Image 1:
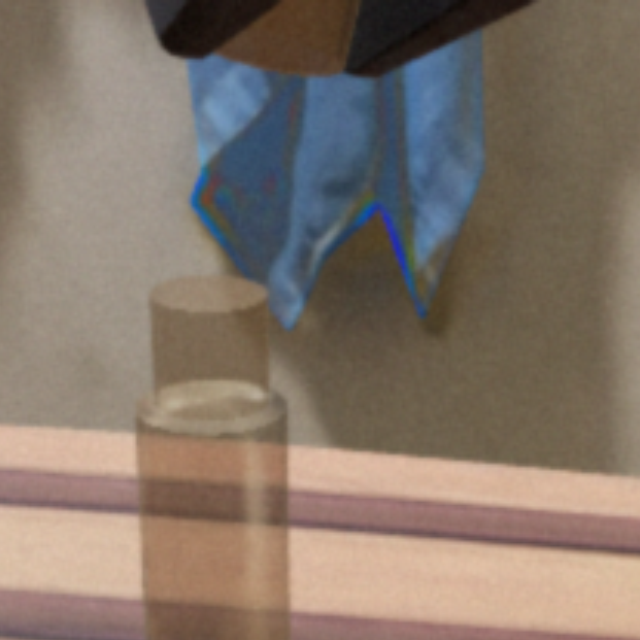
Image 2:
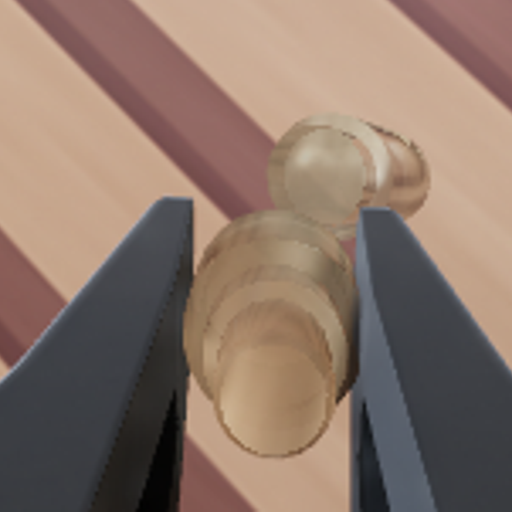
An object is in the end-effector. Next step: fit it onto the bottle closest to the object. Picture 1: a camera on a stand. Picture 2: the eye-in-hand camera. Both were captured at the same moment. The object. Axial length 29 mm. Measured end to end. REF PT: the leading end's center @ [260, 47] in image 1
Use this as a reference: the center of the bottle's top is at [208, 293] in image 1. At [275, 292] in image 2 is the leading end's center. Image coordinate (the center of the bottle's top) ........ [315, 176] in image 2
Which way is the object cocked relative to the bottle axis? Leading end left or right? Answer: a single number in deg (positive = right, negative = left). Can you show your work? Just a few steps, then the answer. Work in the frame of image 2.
Leading end at [275, 292]
20 mm back along its center line: [273, 359]
If it were straight, that would be at [221, 315]
The difference has a component of 50.6 px right
At about 13.86 px/mm, that's 50.6 / 13.86 = 3.7 mm
Its back end leans asin(3.7 / 20) = 11° that way, so its leading end points left
Final answer: -11
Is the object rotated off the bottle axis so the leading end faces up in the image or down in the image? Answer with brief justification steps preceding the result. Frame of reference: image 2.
Leading end at [275, 292]
20 mm back along its center line: [273, 359]
If it were straight, that would be at [221, 315]
The difference has a component of 43.8 px down in the image
At about 15.07 px/mm, that's 43.8 / 15.07 = 2.9 mm
Its back end leans asin(2.9 / 20) = 8° that way, so its leading end points up in the image
Final answer: up
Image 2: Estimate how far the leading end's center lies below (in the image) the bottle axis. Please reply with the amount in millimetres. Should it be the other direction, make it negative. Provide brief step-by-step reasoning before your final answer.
Leading end at [275, 292], bottle at [315, 176]
Gap along the axis ≈ 23.6 mm
Pushed straight on, it lands at [319, 274]
Its miss has a component of 98.3 px down in the image
Scale that way ≈ 10.13 px/mm
Offset = 98.3 / 10.13 = 9.7 mm
Final answer: 9.7
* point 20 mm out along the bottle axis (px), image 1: [201, 68]
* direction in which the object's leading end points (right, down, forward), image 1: [-0.26, 0.86, 0.44]
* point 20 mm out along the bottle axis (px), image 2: [279, 175]
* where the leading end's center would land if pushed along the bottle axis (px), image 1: [266, 323]
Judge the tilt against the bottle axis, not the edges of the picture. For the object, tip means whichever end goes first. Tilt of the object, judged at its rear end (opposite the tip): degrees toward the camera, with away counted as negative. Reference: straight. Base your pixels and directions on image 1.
2°
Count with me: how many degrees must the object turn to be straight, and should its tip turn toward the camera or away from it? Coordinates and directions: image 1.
2 degrees, toward the camera.
